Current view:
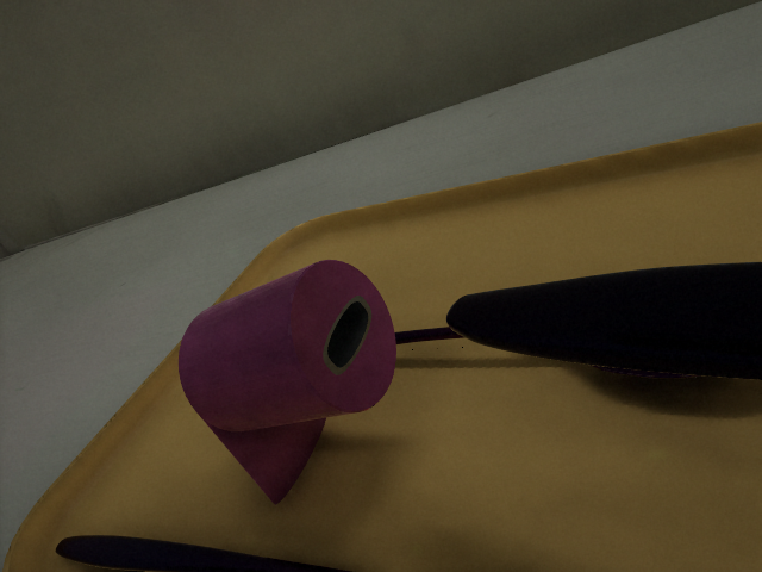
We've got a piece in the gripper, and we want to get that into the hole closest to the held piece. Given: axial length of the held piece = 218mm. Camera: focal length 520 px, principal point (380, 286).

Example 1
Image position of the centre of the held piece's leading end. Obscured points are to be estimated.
(451, 312)
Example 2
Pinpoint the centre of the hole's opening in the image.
(349, 333)
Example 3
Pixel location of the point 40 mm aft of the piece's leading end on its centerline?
(668, 316)
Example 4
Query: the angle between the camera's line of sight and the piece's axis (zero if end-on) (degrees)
46°
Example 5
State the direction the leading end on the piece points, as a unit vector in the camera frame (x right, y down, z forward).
[-0.62, 0.03, 0.79]
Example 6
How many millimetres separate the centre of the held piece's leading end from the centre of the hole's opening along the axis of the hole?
31.1 mm
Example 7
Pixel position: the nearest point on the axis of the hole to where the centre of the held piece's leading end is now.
(461, 300)
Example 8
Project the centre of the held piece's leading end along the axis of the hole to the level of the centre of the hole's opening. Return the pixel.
(337, 344)
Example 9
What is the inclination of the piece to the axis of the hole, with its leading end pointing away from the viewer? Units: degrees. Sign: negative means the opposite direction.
16
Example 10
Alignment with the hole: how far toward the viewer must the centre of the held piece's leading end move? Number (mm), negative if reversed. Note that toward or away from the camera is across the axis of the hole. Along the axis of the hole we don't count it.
-5.0
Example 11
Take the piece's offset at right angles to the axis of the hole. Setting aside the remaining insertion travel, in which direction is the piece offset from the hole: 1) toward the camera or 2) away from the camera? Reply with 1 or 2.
1
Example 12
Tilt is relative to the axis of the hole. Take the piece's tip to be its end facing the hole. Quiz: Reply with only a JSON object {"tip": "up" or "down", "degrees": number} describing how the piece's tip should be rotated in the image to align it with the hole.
{"tip": "down", "degrees": 12}
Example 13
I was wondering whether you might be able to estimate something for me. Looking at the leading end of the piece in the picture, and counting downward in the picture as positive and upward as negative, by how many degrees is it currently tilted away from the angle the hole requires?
-12°
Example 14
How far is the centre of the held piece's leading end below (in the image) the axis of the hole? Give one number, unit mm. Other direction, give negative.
1.7
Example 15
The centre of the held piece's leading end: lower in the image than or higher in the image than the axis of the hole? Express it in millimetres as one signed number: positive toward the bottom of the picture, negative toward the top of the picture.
1.7
